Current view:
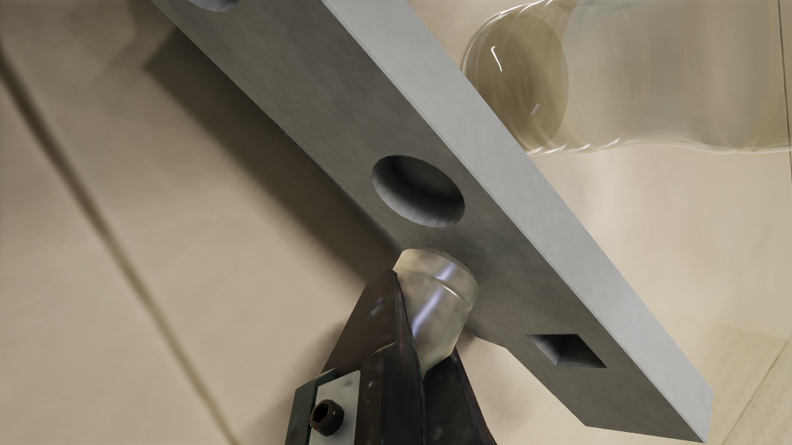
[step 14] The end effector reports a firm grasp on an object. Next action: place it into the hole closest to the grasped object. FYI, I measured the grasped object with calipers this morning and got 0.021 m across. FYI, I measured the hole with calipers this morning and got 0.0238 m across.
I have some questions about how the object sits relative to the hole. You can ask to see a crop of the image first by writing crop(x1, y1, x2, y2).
crop(350, 100, 600, 350)
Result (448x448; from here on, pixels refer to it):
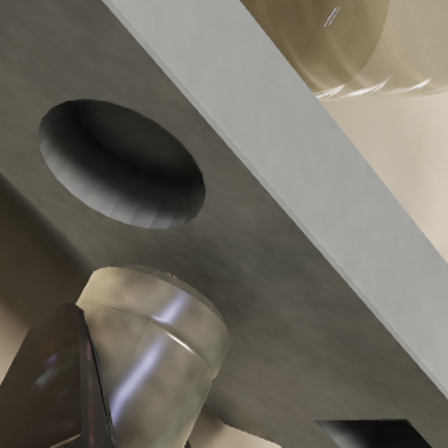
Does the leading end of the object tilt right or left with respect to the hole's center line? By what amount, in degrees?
0°
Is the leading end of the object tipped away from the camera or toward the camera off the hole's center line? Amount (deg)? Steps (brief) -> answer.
If it were straight, the object would be seen about 61° from end-on
It's seen about 68° from end-on
Its tail end leans 68 - 61 = 7° away from the camera, so its leading end points toward the camera
Answer: Toward, 7°
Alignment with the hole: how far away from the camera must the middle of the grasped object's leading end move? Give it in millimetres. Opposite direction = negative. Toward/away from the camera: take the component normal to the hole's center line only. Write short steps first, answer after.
Leading end at (165, 300), hole at (119, 167)
Gap along the axis ≈ 7.1 mm
Pushed straight in, it lands at (184, 260)
Its miss has a component of 52.3 px away from the camera
Scale that way ≈ 4.06 px/mm
Offset = 52.3 / 4.06 = 12.9 mm
Answer: -12.9
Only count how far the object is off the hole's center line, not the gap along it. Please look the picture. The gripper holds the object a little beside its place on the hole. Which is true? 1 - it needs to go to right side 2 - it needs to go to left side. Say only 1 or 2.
2
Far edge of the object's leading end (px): (150, 321)
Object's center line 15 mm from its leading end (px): (117, 394)
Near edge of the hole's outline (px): (142, 114)
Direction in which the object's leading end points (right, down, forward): [0.45, -0.79, 0.41]
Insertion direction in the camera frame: [0.43, -0.74, 0.52]
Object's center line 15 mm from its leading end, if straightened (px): (120, 390)
